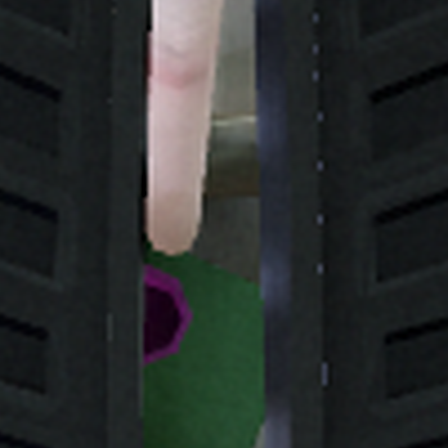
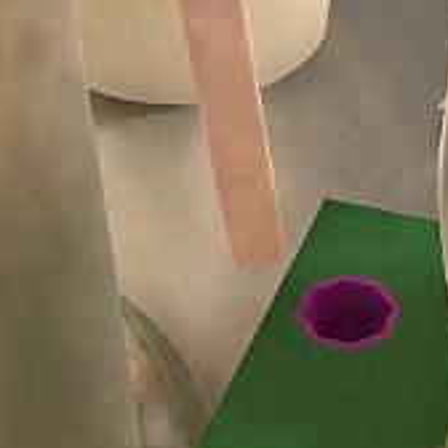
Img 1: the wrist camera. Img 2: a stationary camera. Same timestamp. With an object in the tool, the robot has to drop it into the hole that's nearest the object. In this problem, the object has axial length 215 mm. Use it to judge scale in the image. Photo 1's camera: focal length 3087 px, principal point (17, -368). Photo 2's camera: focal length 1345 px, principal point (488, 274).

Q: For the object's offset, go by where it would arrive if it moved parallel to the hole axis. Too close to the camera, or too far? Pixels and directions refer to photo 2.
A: Too far.
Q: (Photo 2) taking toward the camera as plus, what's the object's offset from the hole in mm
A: -3.2 mm
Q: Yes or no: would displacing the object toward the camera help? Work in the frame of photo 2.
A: Yes
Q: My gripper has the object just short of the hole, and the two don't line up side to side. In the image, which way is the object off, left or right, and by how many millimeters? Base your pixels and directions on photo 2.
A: Left, 9.0 mm
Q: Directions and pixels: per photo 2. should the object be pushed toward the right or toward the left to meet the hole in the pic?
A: toward the right
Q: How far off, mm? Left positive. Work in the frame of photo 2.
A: 9.0 mm
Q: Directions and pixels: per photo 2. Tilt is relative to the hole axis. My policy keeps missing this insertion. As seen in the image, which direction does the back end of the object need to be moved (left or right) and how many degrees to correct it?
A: Right, 3.9 degrees
